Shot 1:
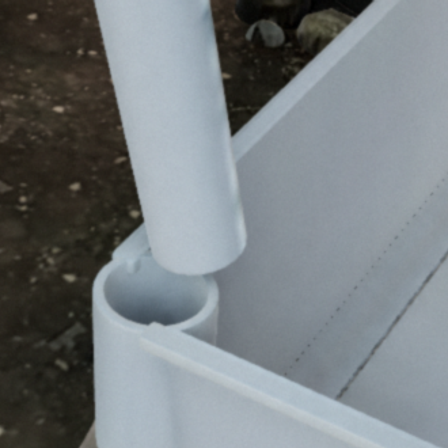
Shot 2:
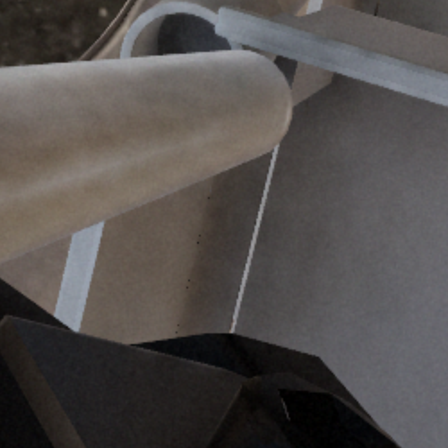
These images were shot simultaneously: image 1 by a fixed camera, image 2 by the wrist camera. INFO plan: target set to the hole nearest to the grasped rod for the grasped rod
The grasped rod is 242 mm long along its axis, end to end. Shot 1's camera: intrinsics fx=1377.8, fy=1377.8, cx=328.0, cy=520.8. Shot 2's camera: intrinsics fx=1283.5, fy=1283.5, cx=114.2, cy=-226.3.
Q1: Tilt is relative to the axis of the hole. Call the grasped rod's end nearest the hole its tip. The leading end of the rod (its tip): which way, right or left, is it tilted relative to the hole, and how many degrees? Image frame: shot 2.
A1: Right, 3°
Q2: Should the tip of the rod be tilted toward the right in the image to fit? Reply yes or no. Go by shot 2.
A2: no
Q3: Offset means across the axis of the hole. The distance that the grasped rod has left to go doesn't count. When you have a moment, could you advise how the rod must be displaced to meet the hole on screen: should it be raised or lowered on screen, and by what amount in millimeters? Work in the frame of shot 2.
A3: Raised, 4 mm
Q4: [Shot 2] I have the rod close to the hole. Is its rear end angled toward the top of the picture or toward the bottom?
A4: Top
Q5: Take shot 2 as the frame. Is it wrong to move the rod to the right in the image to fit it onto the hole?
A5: Yes
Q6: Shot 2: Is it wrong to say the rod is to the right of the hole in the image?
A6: No
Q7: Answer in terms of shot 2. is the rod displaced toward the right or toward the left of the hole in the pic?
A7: toward the right
